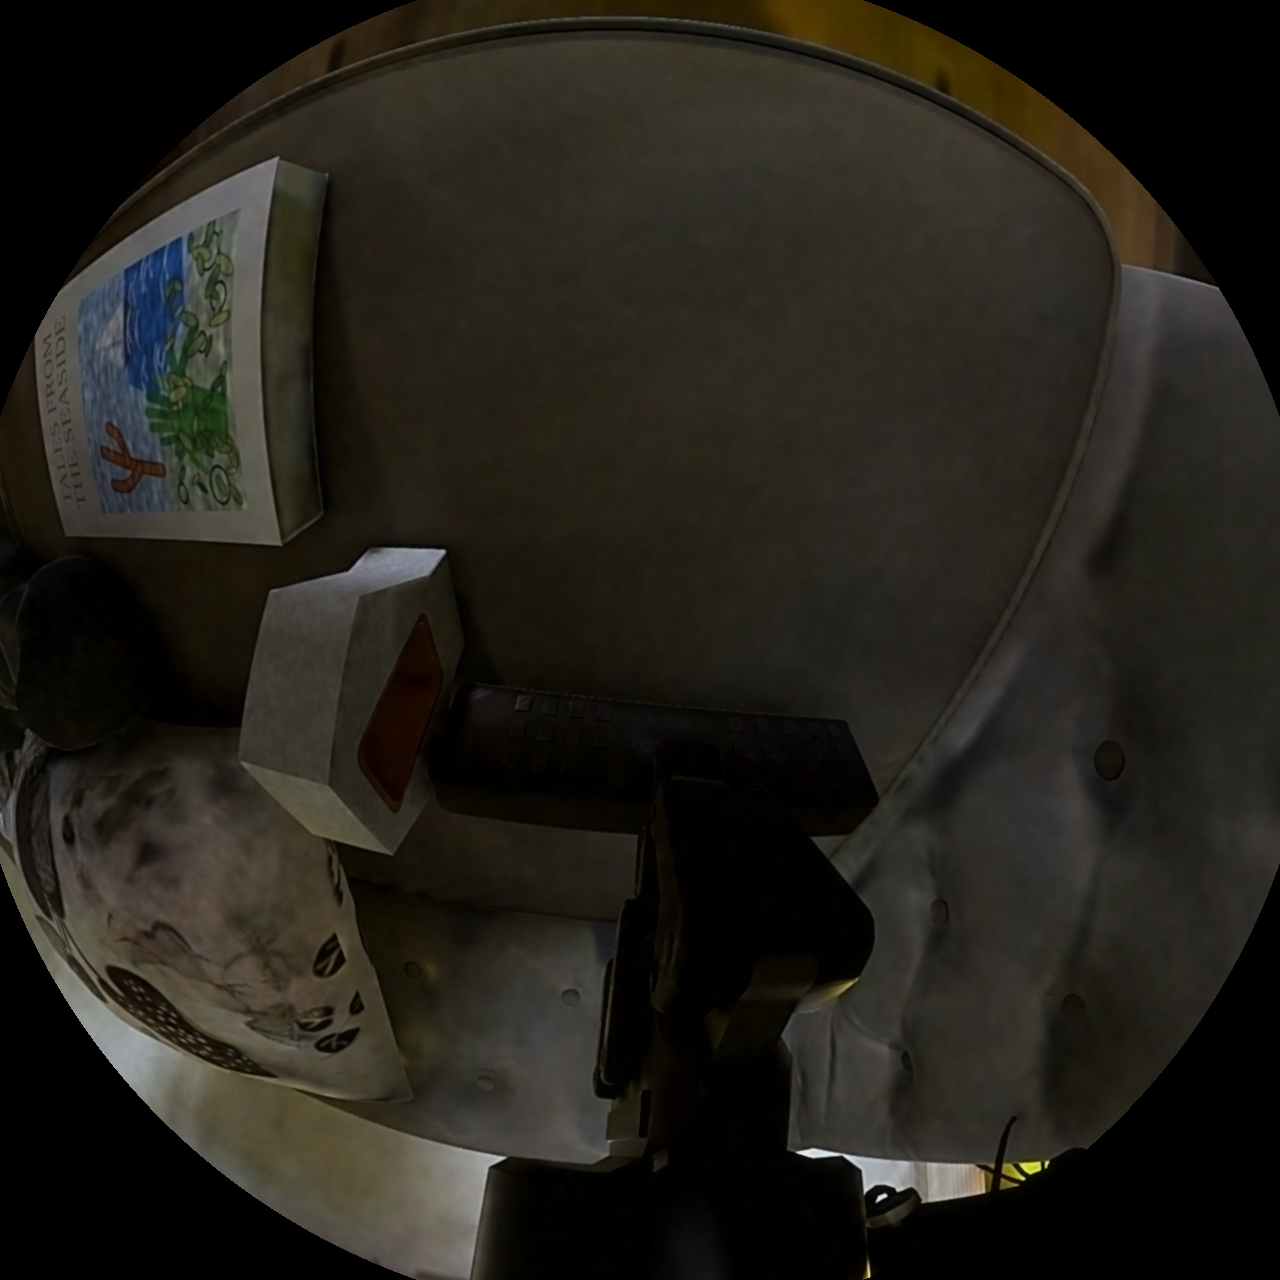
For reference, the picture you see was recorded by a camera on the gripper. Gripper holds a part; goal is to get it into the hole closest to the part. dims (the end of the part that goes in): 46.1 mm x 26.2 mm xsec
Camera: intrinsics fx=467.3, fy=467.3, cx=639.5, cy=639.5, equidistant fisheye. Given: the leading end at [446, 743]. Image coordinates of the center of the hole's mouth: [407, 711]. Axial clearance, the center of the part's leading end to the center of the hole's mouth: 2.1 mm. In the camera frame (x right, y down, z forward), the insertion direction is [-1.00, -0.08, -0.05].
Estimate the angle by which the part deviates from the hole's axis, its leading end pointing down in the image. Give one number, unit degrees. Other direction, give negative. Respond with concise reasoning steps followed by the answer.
Leading end at [446, 743]
50 mm back along its center line: [580, 761]
If it were straight, that would be at [580, 759]
The difference has a component of 2.7 px down in the image
At about 2.77 px/mm, that's 2.7 / 2.77 = 1.0 mm
Its back end leans asin(1.0 / 50) = 1° that way, so its leading end points up in the image
So: -1

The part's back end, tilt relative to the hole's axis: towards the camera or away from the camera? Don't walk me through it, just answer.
away

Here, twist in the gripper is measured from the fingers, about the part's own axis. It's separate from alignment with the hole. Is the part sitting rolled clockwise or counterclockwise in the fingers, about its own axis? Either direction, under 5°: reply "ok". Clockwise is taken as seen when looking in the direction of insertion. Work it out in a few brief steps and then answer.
Across its leading end, its midline runs from [430, 791] to [461, 702]
Square in the fingers, that would run from [428, 785] to [462, 708]
So it's rolled about 8° counterclockwise
So: counterclockwise

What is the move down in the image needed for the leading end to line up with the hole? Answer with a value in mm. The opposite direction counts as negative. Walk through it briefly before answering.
Leading end at [446, 743], hole at [407, 711]
Gap along the axis ≈ 2.1 mm
Pushed straight in, it lands at [441, 742]
Its miss has a component of 26.3 px down in the image
Scale that way ≈ 2.97 px/mm
Offset = 26.3 / 2.97 = 8.9 mm
So: -8.9

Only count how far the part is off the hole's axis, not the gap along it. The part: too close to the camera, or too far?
Too far

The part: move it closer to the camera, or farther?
Closer

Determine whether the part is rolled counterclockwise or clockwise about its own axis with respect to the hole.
clockwise
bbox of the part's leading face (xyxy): [423, 679, 464, 810]
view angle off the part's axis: 74°
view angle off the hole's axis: 65°
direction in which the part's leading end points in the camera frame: [-0.99, -0.12, -0.11]
